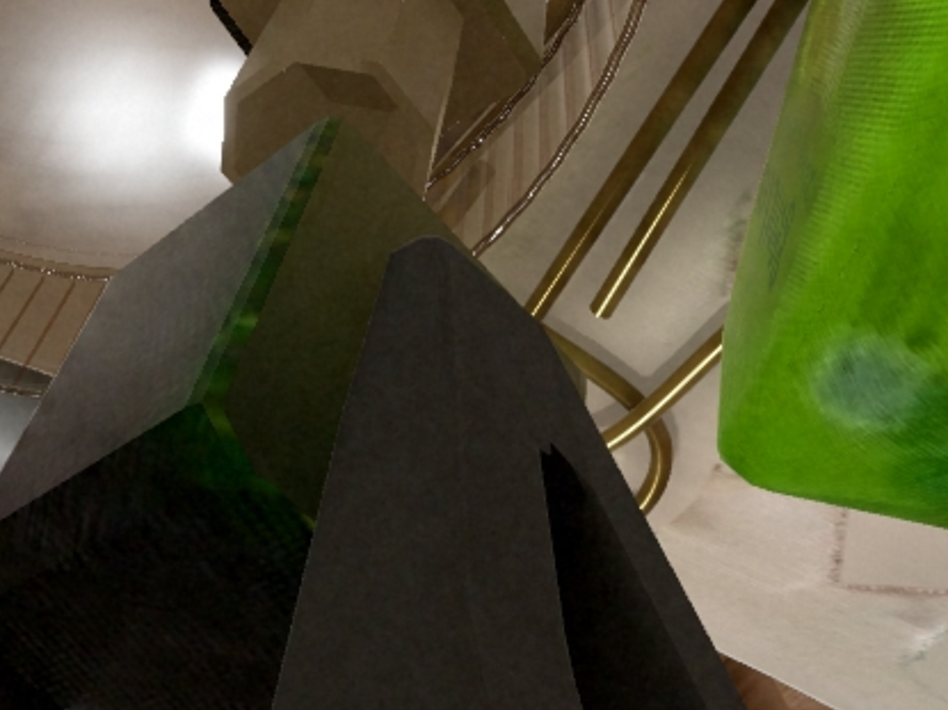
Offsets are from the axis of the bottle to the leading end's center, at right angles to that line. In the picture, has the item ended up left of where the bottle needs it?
No
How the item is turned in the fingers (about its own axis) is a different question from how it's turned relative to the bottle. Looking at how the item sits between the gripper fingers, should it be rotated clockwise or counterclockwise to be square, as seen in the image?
Clockwise
